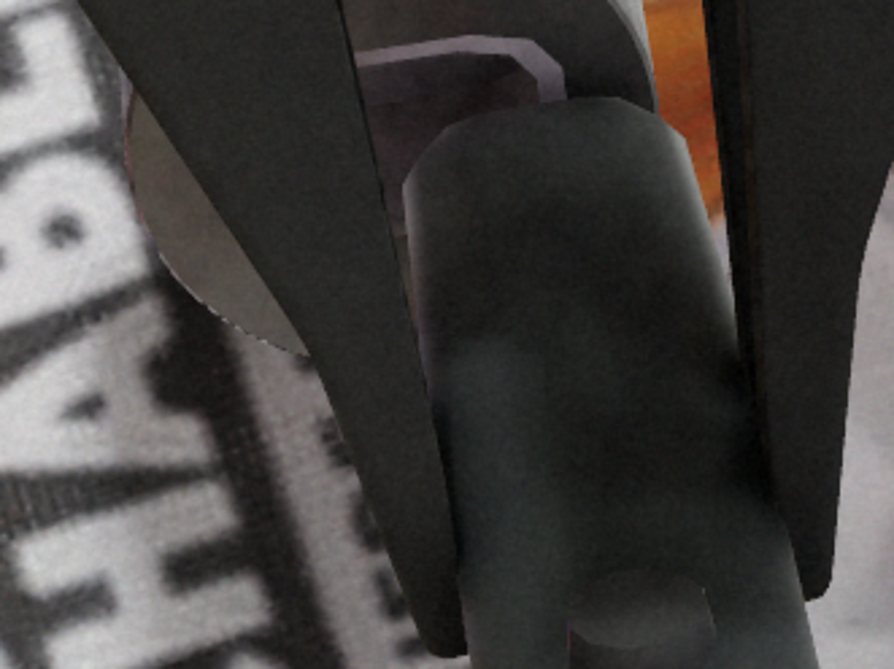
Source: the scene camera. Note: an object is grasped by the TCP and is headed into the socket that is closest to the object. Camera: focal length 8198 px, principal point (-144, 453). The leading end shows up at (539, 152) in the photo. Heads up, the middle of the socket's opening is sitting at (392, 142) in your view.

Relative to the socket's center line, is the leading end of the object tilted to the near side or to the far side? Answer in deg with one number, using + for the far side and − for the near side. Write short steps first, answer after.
Leading end at (539, 152)
50 mm back along its center line: (599, 461)
If it were straight, that would be at (584, 459)
The difference has a component of 4.5 px to the far side
At about 10.26 px/mm, that's 4.5 / 10.26 = 0.4 mm
Its tail end leans asin(0.4 / 50) = 0° that way
=> 0
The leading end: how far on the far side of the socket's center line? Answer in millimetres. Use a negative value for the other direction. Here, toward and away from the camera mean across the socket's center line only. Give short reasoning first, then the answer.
Leading end at (539, 152), socket at (392, 142)
Gap along the axis ≈ 0.4 mm
Pushed straight in, it lands at (539, 150)
Its miss has a component of 27.0 px to the far side
Scale that way ≈ 9.89 px/mm
Offset = 27.0 / 9.89 = 2.7 mm
=> 2.7
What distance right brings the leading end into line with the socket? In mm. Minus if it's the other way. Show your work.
Leading end at (539, 152), socket at (392, 142)
Gap along the axis ≈ 0.4 mm
Pushed straight in, it lands at (539, 150)
Its miss has a component of 144.2 px right
Scale that way ≈ 11.52 px/mm
Offset = 144.2 / 11.52 = 12.5 mm
=> -12.5
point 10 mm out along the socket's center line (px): (399, 201)
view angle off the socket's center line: 30°
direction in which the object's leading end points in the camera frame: [-0.03, -0.54, 0.84]
